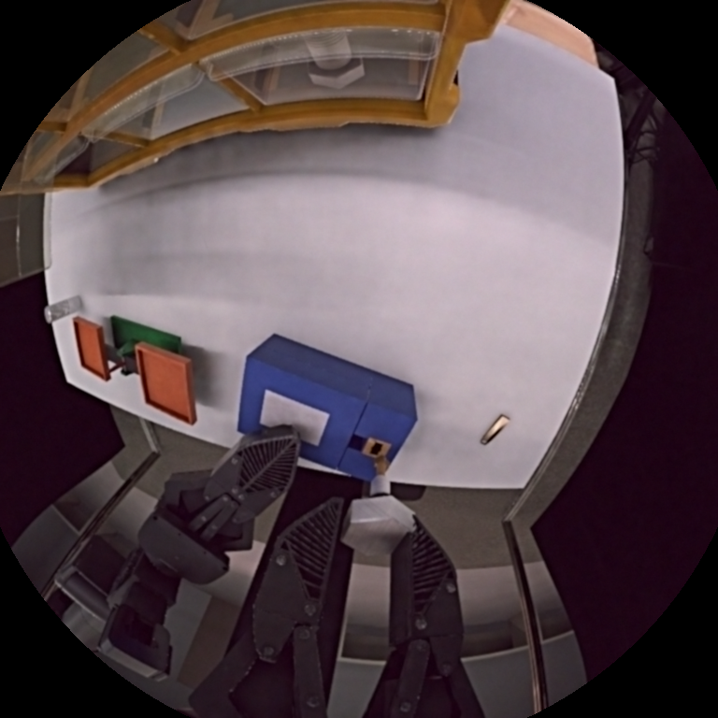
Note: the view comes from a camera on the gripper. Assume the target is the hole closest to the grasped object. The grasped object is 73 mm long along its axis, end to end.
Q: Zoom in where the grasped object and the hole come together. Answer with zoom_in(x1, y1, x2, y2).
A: zoom_in(350, 420, 450, 520)
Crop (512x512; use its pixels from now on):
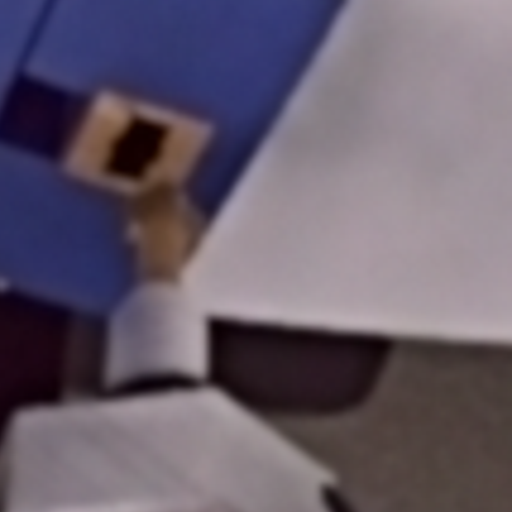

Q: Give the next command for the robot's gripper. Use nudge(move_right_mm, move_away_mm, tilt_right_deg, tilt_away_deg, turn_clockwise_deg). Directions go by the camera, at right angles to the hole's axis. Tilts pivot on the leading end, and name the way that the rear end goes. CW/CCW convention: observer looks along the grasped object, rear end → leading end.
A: nudge(-4.4, 3.8, -1, 5, 0)

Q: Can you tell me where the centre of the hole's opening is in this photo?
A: [136, 151]

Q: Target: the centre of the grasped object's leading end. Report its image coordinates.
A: [163, 186]

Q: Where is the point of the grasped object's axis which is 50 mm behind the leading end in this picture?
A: [152, 451]

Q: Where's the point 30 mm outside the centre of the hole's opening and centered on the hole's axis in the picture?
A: [122, 297]

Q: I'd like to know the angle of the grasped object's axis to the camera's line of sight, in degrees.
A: 39 degrees

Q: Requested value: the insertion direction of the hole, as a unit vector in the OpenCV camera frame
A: [0.11, -0.39, 0.91]

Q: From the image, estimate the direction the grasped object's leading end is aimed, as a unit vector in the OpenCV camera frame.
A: [0.09, -0.32, 0.94]

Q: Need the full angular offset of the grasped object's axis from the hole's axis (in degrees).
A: 5 degrees

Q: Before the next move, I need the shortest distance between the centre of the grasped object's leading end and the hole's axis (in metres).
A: 0.0058 m
